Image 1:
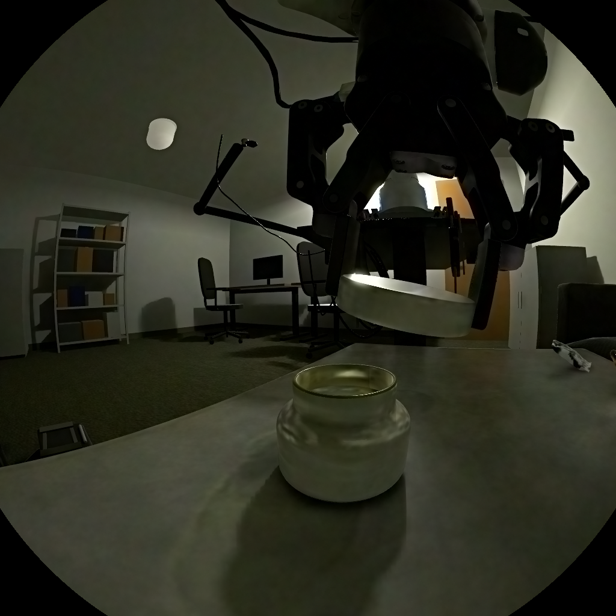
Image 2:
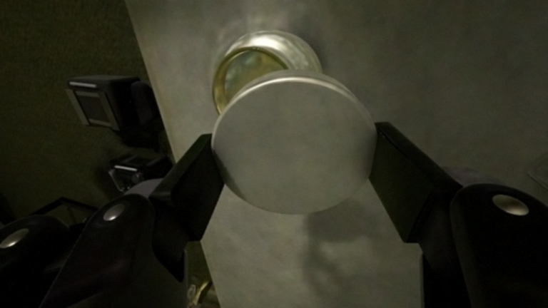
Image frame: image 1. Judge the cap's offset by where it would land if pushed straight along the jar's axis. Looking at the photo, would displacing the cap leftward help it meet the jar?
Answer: Yes
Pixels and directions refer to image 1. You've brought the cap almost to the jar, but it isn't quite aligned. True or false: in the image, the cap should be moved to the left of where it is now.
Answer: True
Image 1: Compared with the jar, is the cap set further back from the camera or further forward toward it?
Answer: Further forward
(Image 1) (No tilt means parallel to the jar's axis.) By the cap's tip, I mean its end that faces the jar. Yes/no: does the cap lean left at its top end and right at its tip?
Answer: no
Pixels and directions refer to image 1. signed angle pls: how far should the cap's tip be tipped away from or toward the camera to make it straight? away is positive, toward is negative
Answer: -8°
